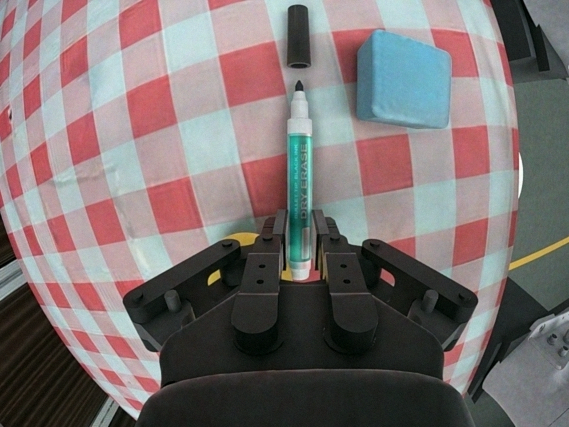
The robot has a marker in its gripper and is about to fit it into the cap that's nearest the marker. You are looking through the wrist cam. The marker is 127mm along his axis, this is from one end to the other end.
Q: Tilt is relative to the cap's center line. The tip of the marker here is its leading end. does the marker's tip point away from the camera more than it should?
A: yes
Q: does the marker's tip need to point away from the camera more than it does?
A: no
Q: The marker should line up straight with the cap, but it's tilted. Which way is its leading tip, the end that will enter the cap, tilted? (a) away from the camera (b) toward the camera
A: a
